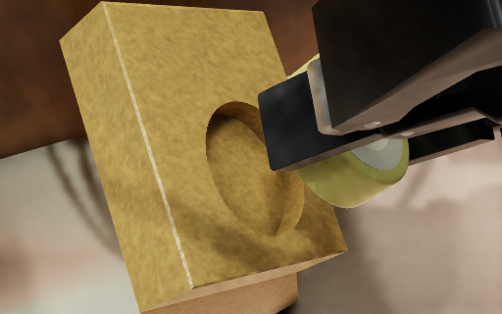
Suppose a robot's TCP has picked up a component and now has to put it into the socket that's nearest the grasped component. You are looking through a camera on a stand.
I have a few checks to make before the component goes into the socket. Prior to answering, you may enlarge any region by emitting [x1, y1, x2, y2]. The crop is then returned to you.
[140, 10, 410, 280]
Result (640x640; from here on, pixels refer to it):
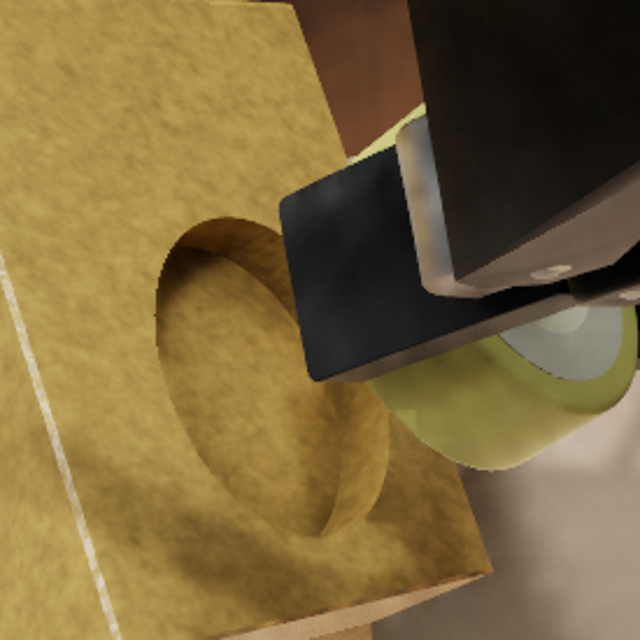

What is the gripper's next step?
Tilt the component's tail end 5° down in the image, pivoting on its leading end. Shift the component 0.28 cm up in the image. Then slide it straight in.
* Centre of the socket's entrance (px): (276, 374)
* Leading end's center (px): (432, 314)
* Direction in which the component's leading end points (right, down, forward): [-0.61, 0.45, 0.65]
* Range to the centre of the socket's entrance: 26.3 cm
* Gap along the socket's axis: 2.67 cm
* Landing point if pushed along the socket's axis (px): (286, 394)
